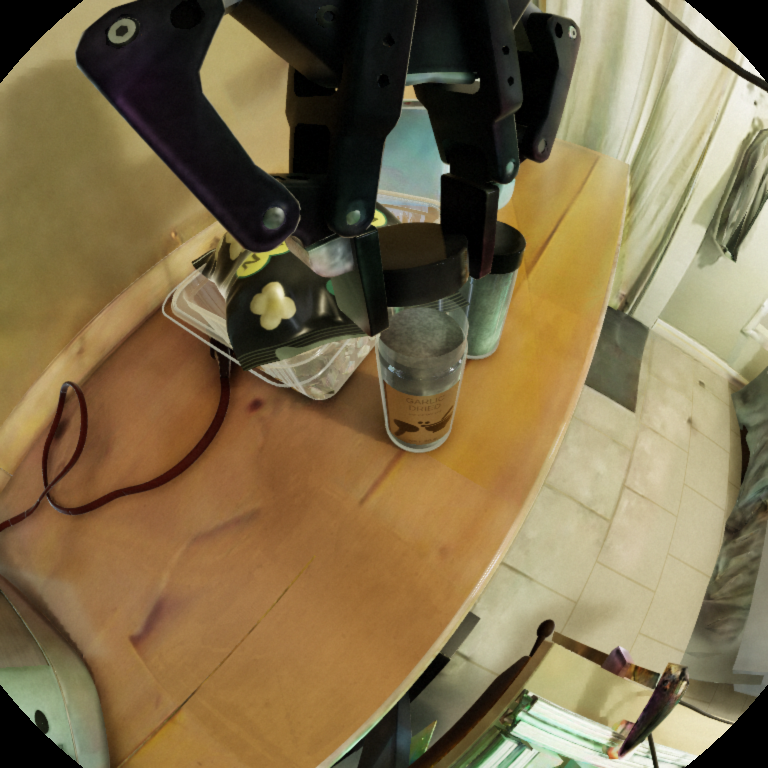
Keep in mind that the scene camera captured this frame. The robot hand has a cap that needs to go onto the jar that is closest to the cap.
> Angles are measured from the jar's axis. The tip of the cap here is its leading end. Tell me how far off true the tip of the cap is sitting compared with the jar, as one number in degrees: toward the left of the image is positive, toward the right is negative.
-6°

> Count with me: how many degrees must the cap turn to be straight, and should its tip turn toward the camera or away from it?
9 degrees, away from the camera.

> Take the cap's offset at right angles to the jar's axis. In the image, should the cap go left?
No
